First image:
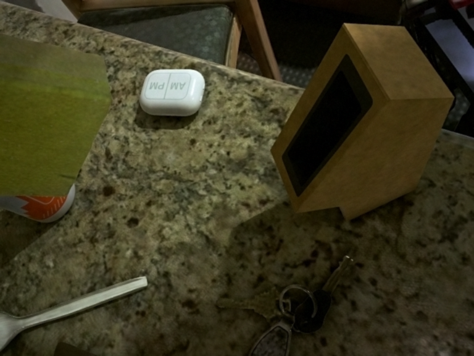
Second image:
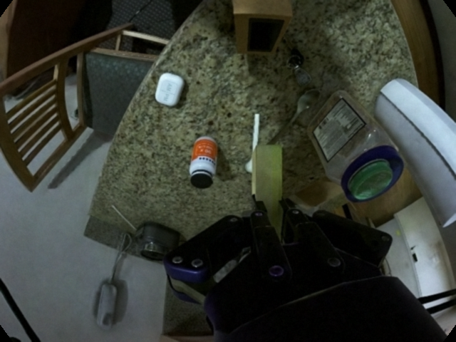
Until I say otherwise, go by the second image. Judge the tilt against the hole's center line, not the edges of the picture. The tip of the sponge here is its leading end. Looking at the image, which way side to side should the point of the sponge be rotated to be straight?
Right
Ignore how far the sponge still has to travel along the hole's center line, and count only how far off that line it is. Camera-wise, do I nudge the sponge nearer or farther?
farther
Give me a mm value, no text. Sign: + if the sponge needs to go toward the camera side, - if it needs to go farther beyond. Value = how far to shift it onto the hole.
-9.6
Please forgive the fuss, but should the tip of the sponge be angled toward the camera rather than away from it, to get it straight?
Yes
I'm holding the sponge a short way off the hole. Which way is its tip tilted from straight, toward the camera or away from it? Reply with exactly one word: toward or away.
away
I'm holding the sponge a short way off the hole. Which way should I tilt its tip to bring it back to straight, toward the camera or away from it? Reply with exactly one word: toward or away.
toward
